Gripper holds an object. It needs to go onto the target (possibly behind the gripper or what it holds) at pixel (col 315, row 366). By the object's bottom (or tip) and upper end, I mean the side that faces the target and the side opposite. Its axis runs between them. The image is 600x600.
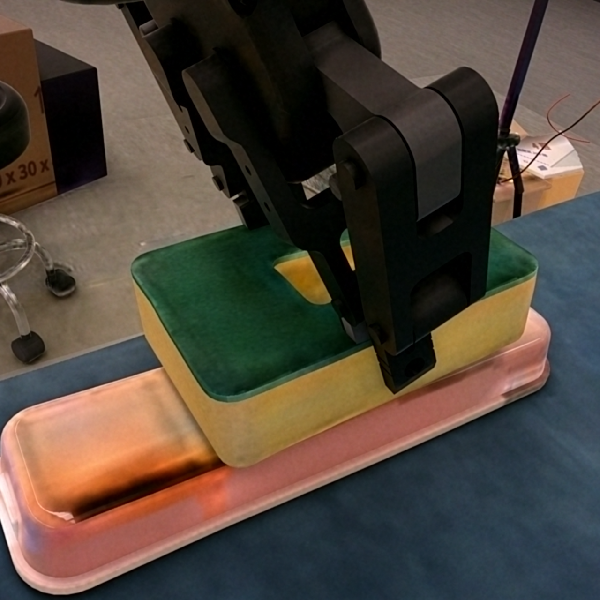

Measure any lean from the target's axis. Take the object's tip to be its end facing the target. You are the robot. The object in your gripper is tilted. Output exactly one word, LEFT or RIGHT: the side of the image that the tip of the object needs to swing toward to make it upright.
LEFT
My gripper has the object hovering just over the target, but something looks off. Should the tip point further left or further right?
Further left.
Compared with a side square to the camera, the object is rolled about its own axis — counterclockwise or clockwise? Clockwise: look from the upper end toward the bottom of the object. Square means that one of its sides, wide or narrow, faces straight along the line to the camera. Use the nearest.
counterclockwise
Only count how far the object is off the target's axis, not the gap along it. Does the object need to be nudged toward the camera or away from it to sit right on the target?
Toward it
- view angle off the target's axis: 46 degrees
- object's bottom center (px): (332, 333)
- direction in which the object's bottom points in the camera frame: [0.02, 0.78, 0.62]
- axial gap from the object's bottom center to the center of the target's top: 8 mm
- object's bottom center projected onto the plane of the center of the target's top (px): (329, 351)
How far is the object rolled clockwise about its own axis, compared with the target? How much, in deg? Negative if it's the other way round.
0
